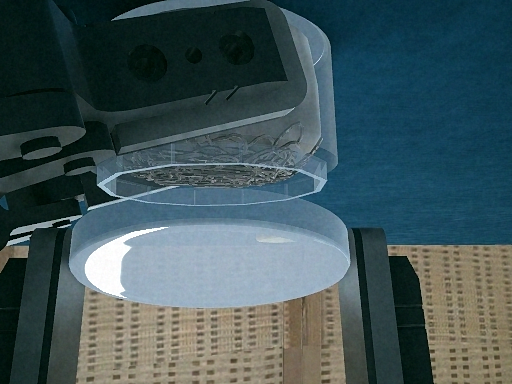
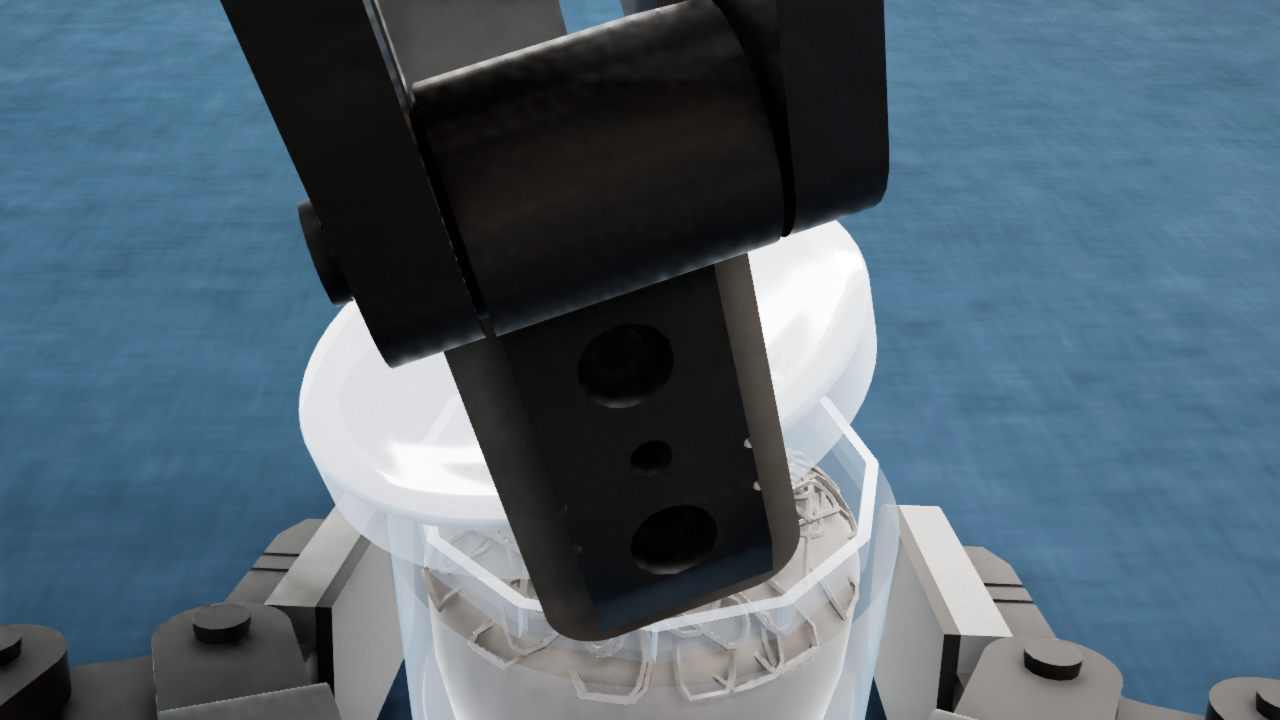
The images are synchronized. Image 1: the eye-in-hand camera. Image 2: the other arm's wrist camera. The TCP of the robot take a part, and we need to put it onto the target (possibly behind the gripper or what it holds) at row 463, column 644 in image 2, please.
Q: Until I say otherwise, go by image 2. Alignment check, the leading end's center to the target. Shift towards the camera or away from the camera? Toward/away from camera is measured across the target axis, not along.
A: away
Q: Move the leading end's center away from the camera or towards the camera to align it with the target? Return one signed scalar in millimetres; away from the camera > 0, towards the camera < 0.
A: 1.9
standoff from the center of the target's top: 13.9 mm
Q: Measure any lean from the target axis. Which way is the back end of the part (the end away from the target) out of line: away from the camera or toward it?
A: Toward it
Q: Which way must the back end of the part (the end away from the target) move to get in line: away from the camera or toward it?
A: Away from the camera
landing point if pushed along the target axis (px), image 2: (592, 473)
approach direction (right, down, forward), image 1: [-0.02, -0.98, 0.18]
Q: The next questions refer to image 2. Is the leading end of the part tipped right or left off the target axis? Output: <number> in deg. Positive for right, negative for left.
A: 14
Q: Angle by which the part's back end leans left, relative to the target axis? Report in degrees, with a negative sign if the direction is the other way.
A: 14
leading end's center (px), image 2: (592, 368)
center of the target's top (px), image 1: (213, 188)
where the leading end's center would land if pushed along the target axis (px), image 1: (211, 183)
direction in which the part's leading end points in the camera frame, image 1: [-0.03, -0.91, 0.42]
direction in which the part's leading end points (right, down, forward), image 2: [0.22, 0.79, 0.58]
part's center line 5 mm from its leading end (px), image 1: (212, 266)
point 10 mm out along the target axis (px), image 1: (214, 230)
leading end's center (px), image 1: (212, 244)
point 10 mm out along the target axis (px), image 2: (647, 390)
